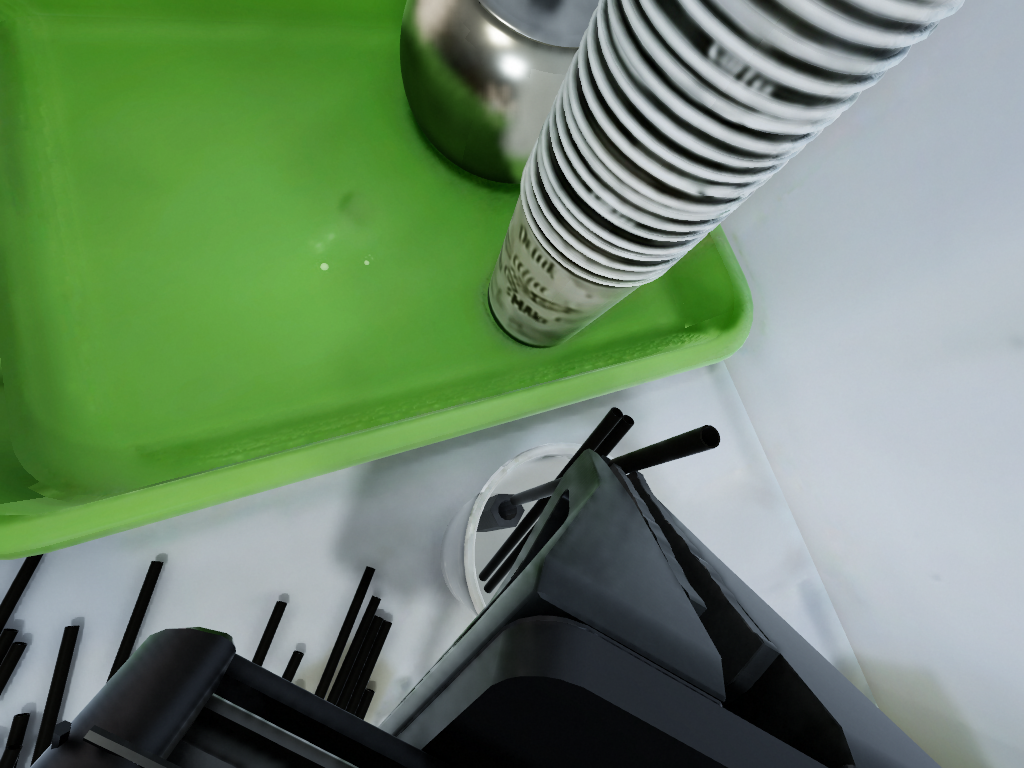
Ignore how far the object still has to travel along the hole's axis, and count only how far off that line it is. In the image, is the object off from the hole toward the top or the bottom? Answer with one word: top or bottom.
top
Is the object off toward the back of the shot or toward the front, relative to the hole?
Toward the back
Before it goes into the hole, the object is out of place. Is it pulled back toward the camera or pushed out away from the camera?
Pushed out
